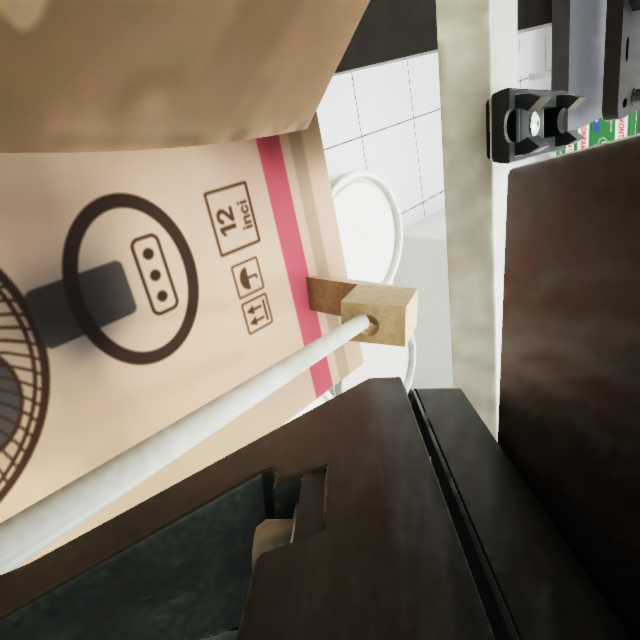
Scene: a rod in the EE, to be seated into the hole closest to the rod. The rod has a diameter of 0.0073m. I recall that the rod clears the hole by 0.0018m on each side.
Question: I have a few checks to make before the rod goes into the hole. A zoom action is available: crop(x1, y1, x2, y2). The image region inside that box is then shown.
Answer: crop(320, 290, 420, 390)
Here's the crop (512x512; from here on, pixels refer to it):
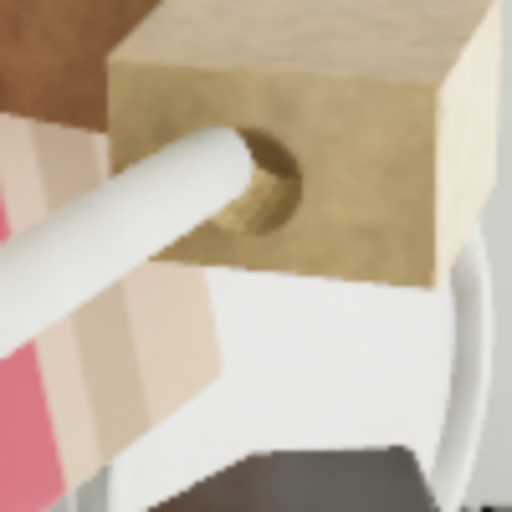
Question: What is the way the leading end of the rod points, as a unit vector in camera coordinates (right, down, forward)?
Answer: [0.39, -0.19, 0.90]
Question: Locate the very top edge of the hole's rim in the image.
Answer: [248, 127]
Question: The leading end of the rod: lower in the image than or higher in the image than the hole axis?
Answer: Higher
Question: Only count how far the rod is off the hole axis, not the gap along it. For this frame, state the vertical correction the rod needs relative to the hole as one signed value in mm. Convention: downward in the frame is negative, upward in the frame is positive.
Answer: -2 mm
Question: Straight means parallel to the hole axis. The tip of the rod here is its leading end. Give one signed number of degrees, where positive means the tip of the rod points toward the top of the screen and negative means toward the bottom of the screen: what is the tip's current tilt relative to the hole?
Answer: -8.8
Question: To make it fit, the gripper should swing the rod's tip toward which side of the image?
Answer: Left
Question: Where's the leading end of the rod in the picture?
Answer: [214, 164]
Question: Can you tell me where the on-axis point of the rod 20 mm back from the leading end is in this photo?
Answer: [141, 210]
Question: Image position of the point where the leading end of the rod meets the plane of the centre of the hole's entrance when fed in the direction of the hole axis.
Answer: [222, 155]
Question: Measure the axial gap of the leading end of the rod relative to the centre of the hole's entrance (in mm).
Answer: 3
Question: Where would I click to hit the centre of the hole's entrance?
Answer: [246, 181]
